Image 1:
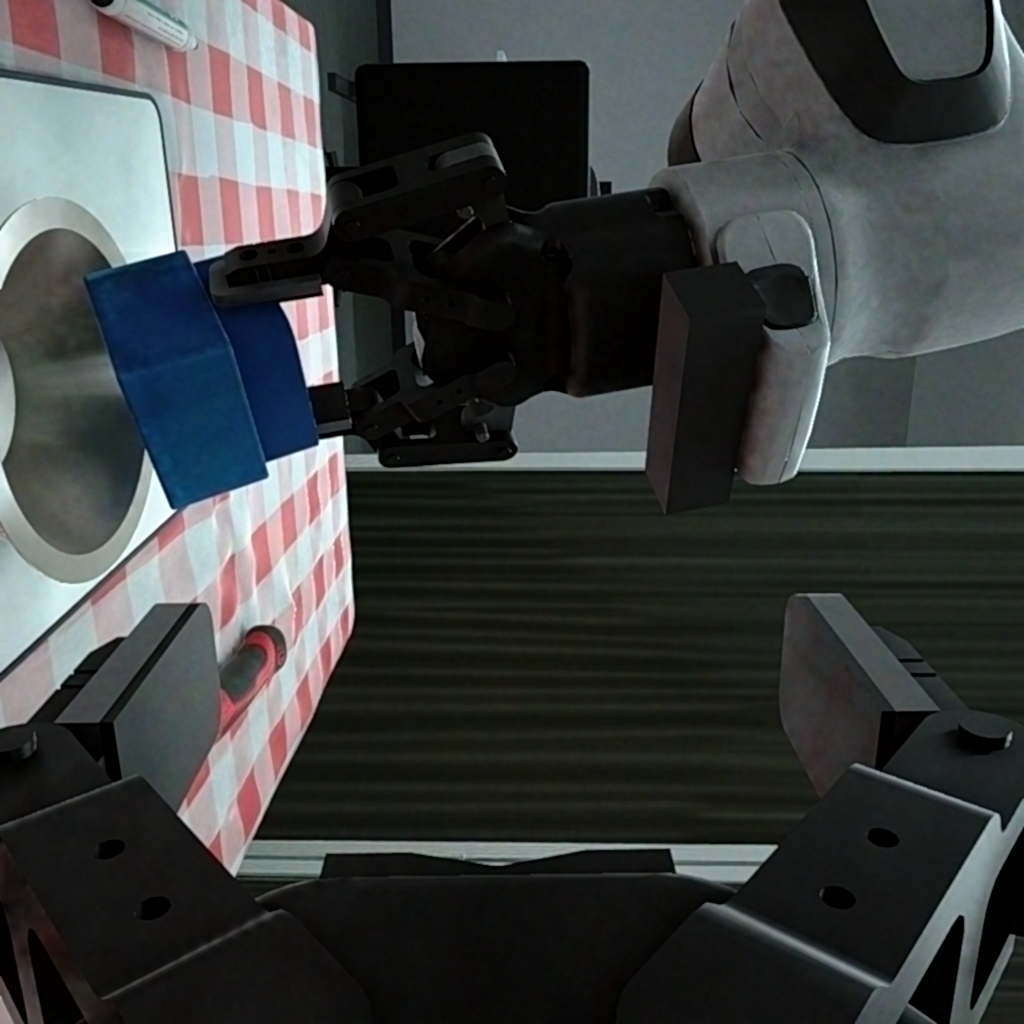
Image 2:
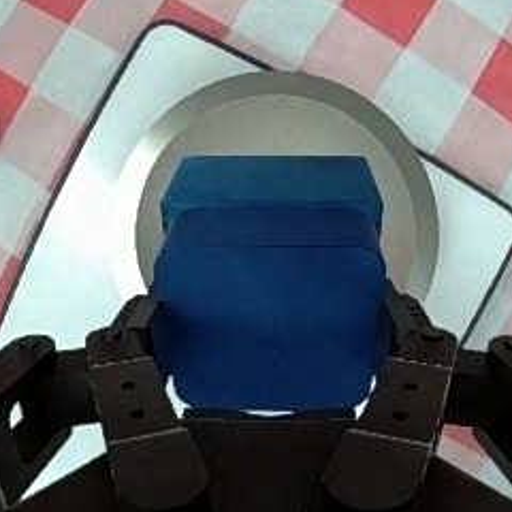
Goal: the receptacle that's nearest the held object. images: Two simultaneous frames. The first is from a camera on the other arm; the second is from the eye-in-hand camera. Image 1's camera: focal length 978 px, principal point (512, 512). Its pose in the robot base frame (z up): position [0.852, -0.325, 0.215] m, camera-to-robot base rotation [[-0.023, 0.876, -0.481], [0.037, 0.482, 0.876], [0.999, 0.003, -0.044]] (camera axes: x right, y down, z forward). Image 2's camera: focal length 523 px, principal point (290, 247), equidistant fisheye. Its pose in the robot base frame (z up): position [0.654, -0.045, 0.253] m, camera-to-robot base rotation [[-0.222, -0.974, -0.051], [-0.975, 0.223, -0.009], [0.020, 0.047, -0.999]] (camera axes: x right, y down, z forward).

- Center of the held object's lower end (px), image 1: (127, 395)
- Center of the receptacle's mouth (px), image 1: (81, 394)
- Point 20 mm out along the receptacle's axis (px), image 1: (135, 394)
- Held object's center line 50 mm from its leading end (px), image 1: (262, 354)
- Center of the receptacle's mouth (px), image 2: (274, 236)
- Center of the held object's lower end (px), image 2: (274, 235)
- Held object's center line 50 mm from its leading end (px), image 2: (271, 320)
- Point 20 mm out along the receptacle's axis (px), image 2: (273, 237)
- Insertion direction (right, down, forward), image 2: [-0.02, -0.05, 1.00]
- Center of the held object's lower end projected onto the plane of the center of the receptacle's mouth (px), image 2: (275, 234)
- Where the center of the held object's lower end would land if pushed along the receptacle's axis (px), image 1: (80, 395)
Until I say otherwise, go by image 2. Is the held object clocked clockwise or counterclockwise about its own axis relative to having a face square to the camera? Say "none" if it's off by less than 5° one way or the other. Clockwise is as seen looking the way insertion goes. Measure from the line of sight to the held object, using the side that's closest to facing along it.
none
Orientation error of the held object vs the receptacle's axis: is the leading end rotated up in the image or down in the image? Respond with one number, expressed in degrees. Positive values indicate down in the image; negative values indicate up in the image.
-27.8
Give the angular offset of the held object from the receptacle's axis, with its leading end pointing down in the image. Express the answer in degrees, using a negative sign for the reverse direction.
-27.8
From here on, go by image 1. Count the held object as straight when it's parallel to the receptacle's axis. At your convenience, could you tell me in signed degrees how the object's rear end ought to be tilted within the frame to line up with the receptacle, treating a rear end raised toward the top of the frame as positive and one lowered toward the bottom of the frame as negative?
-17.5°
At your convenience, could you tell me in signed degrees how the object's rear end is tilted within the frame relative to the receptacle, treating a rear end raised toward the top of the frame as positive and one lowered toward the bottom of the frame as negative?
+17.5°
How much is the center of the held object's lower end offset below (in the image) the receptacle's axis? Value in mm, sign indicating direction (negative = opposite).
0
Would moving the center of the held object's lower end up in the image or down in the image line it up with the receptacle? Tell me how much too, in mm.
0 mm
